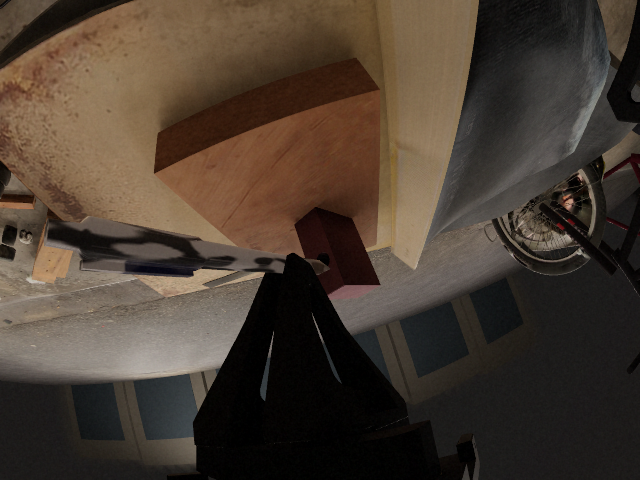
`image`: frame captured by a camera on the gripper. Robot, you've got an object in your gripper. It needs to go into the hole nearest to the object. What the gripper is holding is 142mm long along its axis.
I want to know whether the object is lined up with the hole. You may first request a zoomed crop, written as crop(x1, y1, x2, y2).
crop(280, 230, 380, 330)
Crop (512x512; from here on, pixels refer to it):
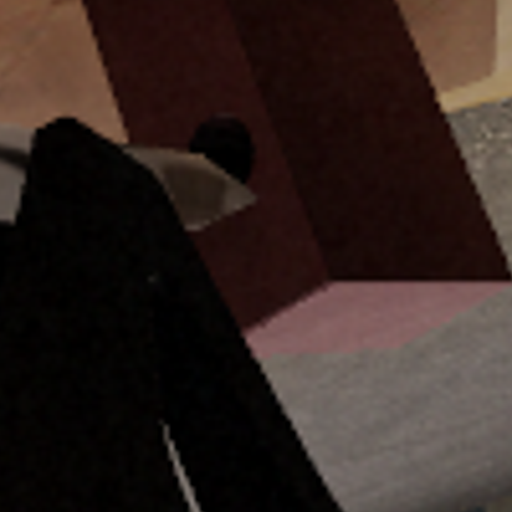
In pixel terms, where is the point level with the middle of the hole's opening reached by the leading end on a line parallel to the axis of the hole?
(267, 198)
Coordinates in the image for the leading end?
(253, 197)
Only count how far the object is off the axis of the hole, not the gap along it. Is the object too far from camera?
No
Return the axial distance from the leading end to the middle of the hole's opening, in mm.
2.6
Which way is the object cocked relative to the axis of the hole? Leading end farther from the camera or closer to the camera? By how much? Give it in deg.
15° farther
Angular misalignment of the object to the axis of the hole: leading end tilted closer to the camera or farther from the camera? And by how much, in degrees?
15° farther
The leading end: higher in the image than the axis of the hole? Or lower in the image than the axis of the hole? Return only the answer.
lower
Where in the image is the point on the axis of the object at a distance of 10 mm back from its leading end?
(215, 194)
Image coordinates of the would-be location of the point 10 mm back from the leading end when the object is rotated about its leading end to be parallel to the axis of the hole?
(194, 193)
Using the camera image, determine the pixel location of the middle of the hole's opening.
(219, 158)
